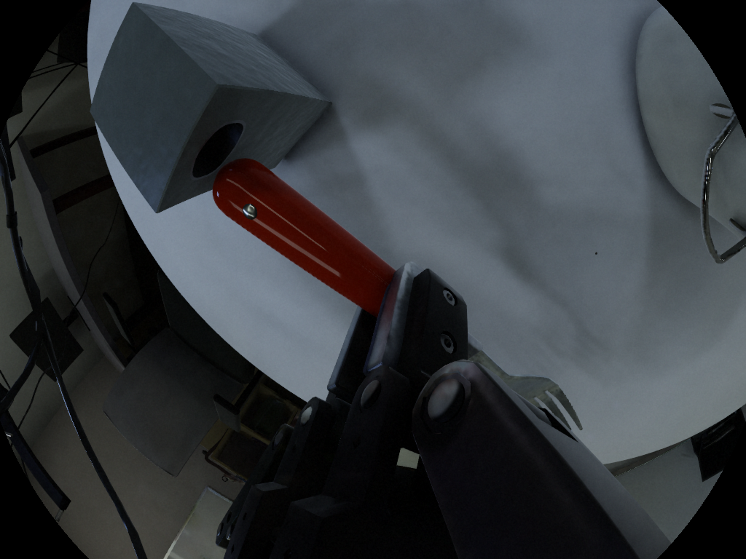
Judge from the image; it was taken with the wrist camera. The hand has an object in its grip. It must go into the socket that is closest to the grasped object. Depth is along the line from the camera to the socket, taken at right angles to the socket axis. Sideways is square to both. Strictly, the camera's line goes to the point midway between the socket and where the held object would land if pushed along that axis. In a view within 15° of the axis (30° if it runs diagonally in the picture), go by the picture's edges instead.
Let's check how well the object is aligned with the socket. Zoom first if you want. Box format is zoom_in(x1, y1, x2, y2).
zoom_in(130, 80, 400, 350)
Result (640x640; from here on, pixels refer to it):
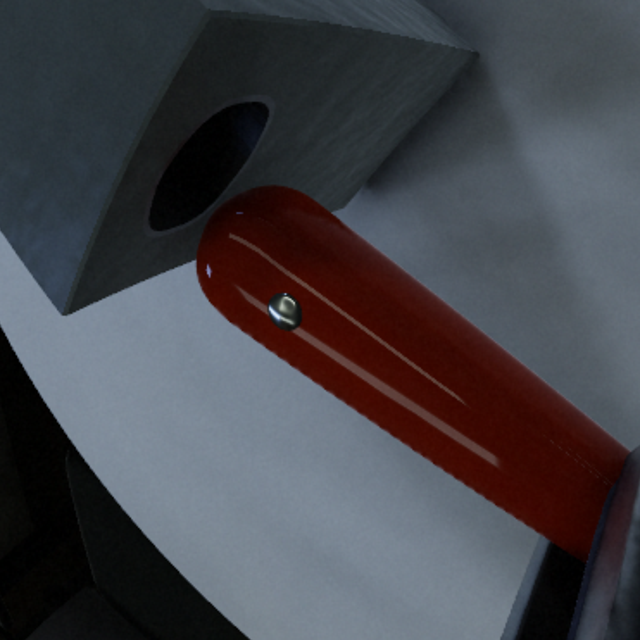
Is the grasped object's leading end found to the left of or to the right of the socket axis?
left
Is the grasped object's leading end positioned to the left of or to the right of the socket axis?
left
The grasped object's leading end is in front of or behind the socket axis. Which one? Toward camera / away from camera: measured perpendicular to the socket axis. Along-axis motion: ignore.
behind
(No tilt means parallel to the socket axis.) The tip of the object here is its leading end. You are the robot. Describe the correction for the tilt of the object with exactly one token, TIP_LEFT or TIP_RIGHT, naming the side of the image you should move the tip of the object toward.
TIP_RIGHT
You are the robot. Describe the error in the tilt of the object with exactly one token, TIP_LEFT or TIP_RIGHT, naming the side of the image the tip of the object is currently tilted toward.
TIP_LEFT
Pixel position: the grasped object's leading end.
(214, 221)
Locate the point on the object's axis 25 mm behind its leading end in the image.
(367, 331)
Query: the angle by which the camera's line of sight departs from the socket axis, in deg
62.9
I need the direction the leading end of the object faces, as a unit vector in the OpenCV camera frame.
[-0.78, -0.57, -0.26]
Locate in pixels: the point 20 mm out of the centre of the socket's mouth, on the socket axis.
(311, 283)
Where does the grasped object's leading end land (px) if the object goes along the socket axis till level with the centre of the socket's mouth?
(200, 205)
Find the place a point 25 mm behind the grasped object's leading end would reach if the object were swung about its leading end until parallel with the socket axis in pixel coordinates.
(342, 361)
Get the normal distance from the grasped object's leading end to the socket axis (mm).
7.7
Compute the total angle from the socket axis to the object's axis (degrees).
10.8
